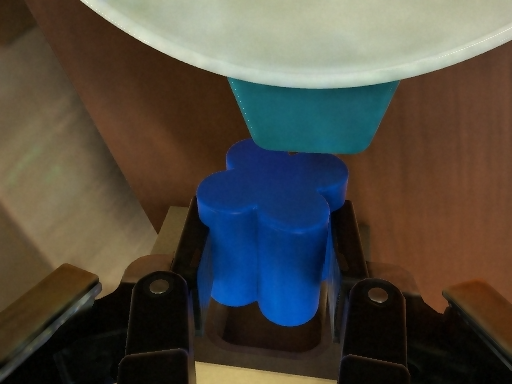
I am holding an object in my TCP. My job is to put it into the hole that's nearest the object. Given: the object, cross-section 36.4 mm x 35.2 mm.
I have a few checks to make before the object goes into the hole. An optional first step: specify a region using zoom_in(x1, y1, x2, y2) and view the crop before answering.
zoom_in(110, 74, 420, 384)
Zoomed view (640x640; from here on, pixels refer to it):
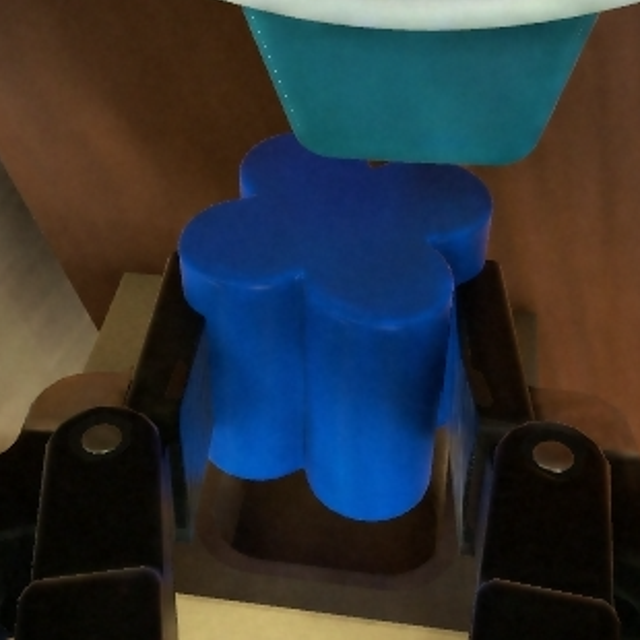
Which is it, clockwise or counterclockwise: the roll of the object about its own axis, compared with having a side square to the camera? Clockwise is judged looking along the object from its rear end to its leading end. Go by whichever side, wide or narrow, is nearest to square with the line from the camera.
clockwise
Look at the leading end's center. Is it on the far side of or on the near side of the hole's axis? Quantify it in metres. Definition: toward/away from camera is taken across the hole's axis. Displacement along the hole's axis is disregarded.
0.0004 m to the far side
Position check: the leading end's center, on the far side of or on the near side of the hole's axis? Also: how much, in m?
0.0004 m to the far side
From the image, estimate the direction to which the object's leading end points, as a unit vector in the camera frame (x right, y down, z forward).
[0.01, 0.76, 0.65]
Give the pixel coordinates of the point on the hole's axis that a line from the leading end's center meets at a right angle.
(336, 414)
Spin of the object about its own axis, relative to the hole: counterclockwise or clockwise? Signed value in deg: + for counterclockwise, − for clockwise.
-15
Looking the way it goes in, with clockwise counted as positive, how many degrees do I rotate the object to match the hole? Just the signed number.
-15
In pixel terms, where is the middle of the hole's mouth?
(334, 471)
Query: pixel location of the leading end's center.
(335, 412)
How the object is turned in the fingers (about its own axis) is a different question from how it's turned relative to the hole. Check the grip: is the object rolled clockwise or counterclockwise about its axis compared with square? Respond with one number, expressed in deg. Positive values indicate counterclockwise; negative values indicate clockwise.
-21
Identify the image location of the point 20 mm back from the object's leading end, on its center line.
(337, 322)
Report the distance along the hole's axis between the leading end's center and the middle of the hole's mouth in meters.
0.0147 m
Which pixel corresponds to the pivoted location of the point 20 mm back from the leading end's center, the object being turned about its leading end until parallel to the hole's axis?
(337, 322)
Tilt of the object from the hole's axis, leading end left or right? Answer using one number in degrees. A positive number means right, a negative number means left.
0
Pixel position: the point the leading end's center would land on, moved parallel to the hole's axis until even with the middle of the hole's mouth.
(333, 469)
